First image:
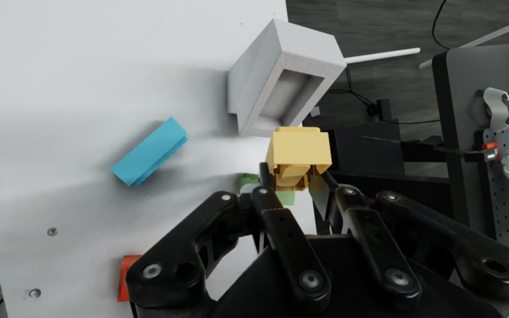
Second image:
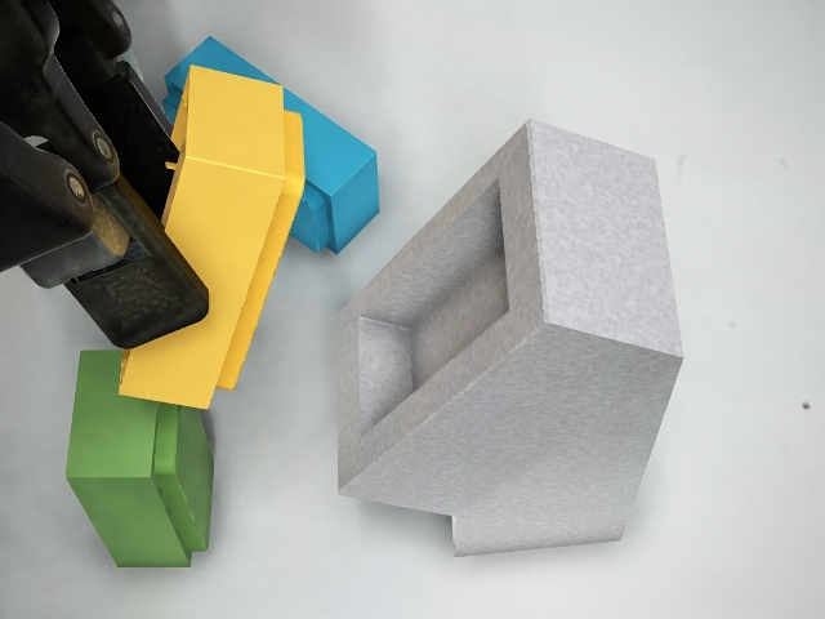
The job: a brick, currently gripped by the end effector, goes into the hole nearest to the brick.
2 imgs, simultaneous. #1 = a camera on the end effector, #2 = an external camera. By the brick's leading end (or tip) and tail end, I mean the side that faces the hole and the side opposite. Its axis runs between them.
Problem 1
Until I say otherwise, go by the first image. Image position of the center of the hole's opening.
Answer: (284, 105)

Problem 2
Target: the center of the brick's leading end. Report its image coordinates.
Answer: (289, 146)

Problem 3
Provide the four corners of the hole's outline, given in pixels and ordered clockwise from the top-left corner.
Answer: (283, 68), (325, 77), (284, 131), (251, 127)

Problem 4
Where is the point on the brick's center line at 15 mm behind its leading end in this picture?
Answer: (290, 167)

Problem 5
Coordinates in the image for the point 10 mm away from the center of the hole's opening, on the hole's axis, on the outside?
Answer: (286, 115)

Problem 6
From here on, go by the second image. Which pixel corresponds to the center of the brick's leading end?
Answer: (266, 256)

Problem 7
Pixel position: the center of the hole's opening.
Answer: (426, 313)

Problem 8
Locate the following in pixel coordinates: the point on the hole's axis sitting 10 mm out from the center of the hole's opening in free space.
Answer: (386, 303)

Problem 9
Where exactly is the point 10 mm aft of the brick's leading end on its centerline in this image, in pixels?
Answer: (219, 246)

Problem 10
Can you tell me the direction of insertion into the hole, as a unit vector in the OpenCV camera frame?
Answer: [0.87, 0.22, 0.43]

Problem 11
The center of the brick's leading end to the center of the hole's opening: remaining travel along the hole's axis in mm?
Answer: 38.6 mm

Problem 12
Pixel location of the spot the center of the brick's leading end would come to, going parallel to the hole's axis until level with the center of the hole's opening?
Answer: (426, 297)

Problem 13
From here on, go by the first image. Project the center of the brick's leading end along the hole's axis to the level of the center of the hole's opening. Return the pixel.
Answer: (279, 104)

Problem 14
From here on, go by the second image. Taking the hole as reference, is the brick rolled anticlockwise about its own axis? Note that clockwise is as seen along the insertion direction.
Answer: yes

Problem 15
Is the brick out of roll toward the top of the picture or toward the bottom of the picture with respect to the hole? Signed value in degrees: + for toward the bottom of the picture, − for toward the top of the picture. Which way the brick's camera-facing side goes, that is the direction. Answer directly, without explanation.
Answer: -17

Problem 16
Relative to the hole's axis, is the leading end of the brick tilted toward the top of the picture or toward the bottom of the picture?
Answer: up

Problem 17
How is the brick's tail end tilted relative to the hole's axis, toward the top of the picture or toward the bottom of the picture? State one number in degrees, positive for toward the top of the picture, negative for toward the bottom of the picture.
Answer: -3

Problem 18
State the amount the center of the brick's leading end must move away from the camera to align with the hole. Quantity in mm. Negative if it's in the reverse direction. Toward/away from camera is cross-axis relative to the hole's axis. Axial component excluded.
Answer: -1.9

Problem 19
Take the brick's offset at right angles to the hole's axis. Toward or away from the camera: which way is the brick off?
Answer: Away from the camera

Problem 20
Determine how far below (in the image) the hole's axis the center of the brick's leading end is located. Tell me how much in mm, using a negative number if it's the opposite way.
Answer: -3.6

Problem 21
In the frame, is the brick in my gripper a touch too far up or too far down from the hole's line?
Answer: up

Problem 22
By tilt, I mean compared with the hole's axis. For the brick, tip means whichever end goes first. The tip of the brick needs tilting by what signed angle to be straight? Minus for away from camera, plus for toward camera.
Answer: -10°

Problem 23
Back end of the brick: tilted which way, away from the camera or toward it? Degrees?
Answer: Away from the camera, 10°
